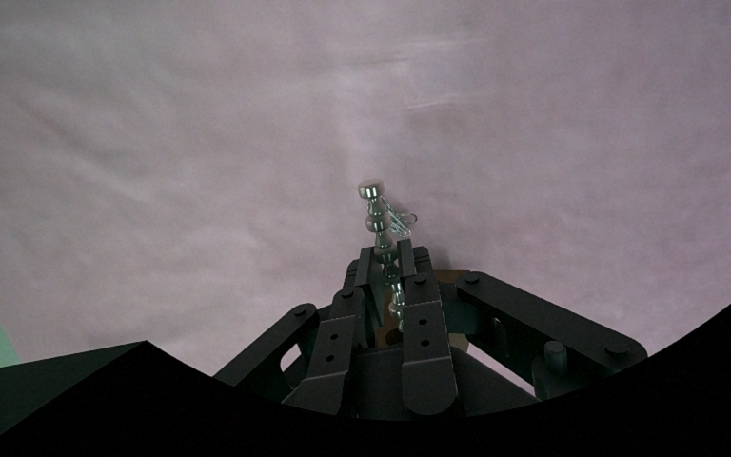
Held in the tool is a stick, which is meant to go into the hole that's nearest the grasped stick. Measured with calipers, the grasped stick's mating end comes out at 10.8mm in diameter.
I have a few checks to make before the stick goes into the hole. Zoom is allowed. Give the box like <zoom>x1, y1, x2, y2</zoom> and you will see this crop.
<zoom>330, 250, 450, 370</zoom>
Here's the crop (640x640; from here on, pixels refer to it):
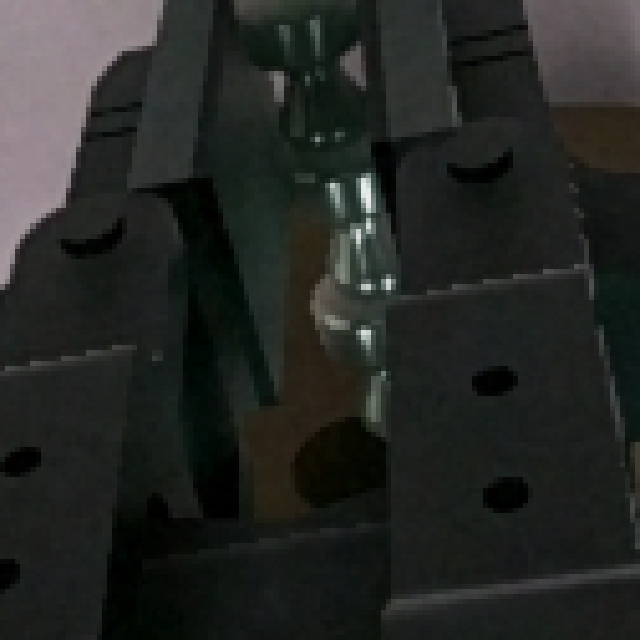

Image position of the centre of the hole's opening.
(358, 461)

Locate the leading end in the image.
(406, 417)

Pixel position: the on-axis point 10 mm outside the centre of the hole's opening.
(335, 381)

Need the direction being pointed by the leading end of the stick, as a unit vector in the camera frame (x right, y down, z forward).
[0.26, 0.89, 0.37]

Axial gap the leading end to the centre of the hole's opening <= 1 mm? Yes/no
No

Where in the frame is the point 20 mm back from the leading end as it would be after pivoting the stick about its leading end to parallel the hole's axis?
(360, 253)

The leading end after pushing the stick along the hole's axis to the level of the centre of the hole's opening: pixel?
(412, 440)

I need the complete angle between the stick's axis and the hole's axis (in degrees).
1
